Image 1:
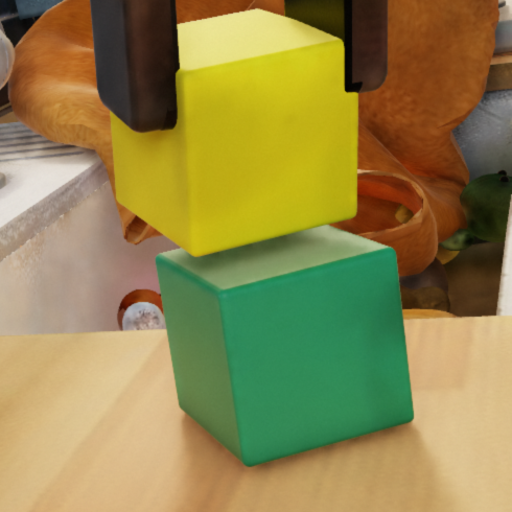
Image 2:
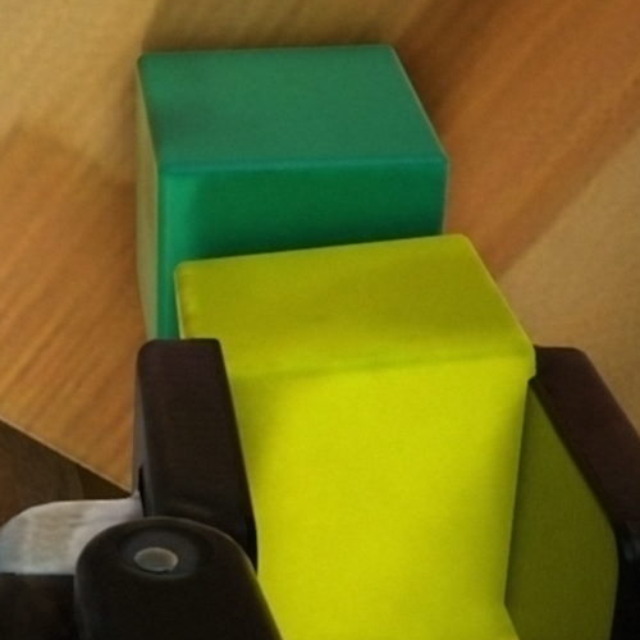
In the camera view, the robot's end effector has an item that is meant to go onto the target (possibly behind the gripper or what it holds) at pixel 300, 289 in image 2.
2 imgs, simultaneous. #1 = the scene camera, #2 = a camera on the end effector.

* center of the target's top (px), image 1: (267, 250)
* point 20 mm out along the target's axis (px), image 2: (333, 399)
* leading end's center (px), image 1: (231, 210)
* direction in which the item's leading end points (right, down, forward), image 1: [0.12, 0.91, 0.40]
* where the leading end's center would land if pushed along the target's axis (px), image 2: (319, 346)
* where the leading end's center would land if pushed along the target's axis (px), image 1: (236, 245)
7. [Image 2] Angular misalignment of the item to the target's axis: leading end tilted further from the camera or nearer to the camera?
further
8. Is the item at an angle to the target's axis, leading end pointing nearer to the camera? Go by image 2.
no
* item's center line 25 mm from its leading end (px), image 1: (226, 63)
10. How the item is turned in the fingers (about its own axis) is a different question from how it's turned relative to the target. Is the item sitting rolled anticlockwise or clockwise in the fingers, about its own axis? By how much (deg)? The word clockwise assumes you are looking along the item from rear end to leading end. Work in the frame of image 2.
anticlockwise, 7.8 deg
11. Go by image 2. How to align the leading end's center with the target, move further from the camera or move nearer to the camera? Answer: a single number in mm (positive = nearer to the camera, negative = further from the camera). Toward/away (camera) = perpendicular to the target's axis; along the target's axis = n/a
7
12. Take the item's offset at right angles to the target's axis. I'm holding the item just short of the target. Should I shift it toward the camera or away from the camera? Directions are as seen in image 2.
I should shift it toward the camera.
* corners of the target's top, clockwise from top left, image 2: (160, 169), (450, 158), (429, 400), (159, 411)
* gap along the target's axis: 6 mm
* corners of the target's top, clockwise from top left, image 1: (153, 253), (307, 215), (396, 246), (219, 292)
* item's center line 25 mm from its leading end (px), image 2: (366, 493)
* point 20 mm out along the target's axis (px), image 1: (250, 129)
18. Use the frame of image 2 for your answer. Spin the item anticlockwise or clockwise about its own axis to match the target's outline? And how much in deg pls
clockwise, 5.0 deg
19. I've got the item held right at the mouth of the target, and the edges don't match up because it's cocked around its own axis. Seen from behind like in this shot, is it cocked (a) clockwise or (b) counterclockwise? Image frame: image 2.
b
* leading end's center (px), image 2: (329, 379)
